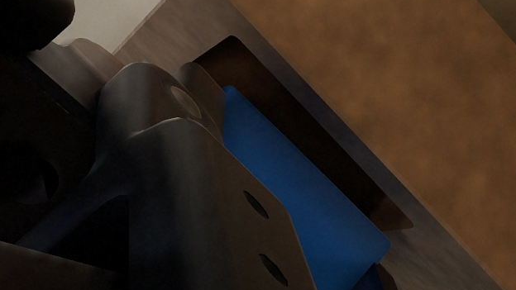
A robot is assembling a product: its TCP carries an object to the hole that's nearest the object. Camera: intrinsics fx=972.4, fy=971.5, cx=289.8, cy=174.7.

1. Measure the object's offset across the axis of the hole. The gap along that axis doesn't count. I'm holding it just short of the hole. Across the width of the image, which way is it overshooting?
To the right.
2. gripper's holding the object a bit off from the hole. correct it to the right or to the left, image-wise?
to the left
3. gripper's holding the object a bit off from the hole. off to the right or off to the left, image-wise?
to the right
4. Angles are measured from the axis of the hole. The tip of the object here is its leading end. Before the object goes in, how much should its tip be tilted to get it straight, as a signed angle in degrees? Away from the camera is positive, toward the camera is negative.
-3°
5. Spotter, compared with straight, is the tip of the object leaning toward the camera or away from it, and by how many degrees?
Away from the camera, 3°
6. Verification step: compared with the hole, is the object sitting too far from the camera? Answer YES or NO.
YES
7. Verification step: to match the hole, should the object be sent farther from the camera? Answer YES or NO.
NO
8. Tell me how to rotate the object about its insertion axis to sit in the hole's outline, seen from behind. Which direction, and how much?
Clockwise, 4 degrees
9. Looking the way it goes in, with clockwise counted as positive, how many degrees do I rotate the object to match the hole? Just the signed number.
+4
